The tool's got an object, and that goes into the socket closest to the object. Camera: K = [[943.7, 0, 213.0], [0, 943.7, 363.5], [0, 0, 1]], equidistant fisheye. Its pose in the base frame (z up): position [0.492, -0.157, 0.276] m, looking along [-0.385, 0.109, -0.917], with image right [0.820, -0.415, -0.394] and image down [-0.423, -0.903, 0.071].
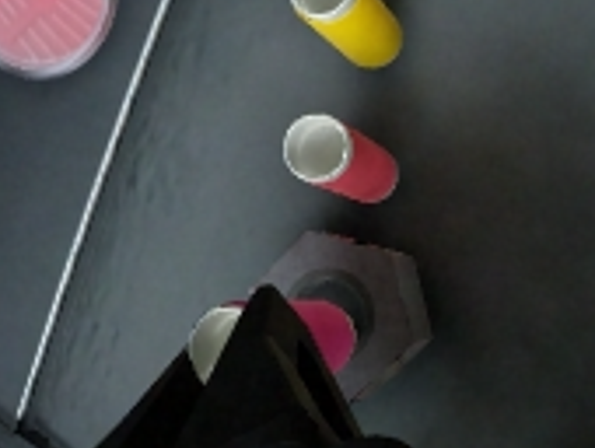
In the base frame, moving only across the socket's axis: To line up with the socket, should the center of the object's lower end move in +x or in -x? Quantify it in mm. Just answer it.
-x, 3.2 mm
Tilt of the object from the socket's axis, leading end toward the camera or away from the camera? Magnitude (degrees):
Unclear from this view: probably between 23° toward and 20° away. A closer look or another angle would help.
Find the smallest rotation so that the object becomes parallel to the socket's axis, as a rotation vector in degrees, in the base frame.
[1, 2, 0]
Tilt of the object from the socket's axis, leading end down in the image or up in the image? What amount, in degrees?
Can't tell exactly from this view: somewhere between 20° up and 23° down. I'd look again from closer, or from another side.
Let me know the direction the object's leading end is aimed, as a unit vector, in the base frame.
[0.03, -0.01, -1.00]
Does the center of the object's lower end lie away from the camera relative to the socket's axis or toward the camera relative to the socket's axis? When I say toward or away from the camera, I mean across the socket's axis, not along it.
Toward
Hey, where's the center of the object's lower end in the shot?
[322, 337]
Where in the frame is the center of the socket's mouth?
[328, 316]
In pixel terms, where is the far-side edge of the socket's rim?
[290, 320]
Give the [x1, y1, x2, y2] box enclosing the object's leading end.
[290, 303, 355, 372]
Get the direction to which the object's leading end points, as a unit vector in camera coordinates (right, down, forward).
[0.42, -0.07, 0.90]
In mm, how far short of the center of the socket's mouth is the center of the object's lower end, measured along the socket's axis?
Unclear from this far: roughly 8 to 34 mm. A closer look would settle it.
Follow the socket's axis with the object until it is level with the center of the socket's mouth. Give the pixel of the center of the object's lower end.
[349, 333]
